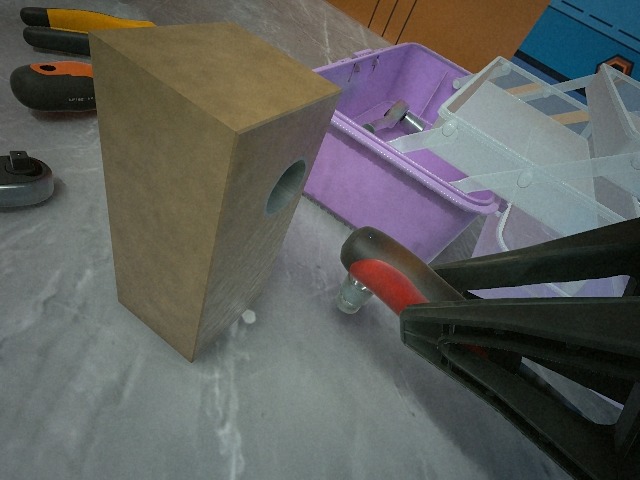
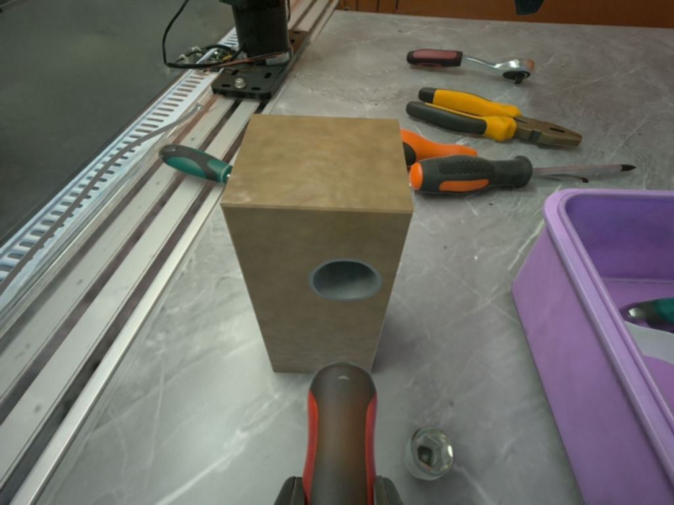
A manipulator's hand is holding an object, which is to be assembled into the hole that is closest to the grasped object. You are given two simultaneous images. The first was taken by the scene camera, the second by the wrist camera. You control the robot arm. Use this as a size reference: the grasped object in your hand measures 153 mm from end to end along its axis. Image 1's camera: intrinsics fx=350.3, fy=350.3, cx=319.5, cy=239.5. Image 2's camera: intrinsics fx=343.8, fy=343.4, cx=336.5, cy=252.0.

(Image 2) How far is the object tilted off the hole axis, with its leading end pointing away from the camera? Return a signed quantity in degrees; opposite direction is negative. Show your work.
If it were straight, the object would be seen about 68° from end-on
It's seen about 74° from end-on
Its back end leans 74 - 68 = 6° farther from the camera, so its leading end points closer to the camera
So: -6
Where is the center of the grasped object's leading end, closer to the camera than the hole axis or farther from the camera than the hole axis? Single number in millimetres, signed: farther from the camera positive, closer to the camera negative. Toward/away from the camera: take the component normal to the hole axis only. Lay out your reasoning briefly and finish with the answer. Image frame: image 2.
Image 2: leading end at (343, 364), hole at (345, 281)
Image 1: leading end at (348, 237), hole at (286, 187)
Let g be the gap along the axis, d the offset away from image 2's camera, and s the offset to the right in image 2
s ≈ -0.2 mm
In image 2 it looks 25.1 mm out along the axis: 0.82 g + 0.57 d = 25.1
In image 1 it looks 1.9 mm across the axis (down is positive): 0.75 d - 0.66 s = 1.9
Solving: g = 29.0 mm, d = 2.4 mm
So: 2.4
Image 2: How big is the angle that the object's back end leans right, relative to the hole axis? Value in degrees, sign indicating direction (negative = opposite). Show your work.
Leading end at (343, 364)
30 mm back along its center line: (339, 484)
If it were straight, that would be at (341, 483)
The difference has a component of 2.9 px left
At about 4.01 px/mm, that's 2.9 / 4.01 = 0.7 mm
Its back end leans asin(0.7 / 30) = 1° that way, so its leading end points right
So: -1
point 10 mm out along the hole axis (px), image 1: (308, 203)
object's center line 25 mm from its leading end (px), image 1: (403, 283)
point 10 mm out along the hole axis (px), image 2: (345, 306)
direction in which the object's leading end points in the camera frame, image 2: [0.05, -0.83, 0.56]
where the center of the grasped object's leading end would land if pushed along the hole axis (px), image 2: (344, 285)
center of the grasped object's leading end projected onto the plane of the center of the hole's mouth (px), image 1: (285, 192)
